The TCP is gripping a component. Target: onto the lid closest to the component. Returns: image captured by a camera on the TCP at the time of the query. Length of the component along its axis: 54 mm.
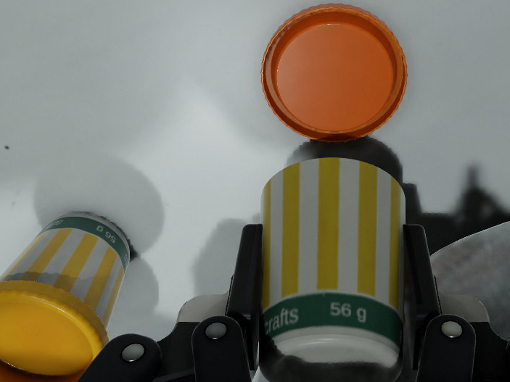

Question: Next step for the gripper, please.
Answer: Tilt the component's rear end 19° towards the camera, pivoting on its leading end. Shift the component 28.3 mm towards the camera. Then slide it straight on.

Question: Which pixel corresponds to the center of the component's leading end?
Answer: (333, 204)

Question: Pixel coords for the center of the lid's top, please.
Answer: (334, 79)

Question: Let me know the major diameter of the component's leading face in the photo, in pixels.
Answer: 144 px

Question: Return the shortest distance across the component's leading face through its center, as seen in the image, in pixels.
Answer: 87 px

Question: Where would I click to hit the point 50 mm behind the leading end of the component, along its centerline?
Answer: (330, 357)

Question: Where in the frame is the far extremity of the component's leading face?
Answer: (332, 244)

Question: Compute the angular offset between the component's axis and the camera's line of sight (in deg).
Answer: 53°

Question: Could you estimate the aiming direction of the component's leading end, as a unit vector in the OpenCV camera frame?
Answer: [0.01, -0.72, 0.69]

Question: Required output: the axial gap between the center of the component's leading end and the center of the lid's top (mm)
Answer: 35.4 mm

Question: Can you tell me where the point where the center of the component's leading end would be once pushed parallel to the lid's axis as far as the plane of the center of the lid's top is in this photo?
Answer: (333, 150)

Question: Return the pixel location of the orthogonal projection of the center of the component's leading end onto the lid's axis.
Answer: (333, 125)
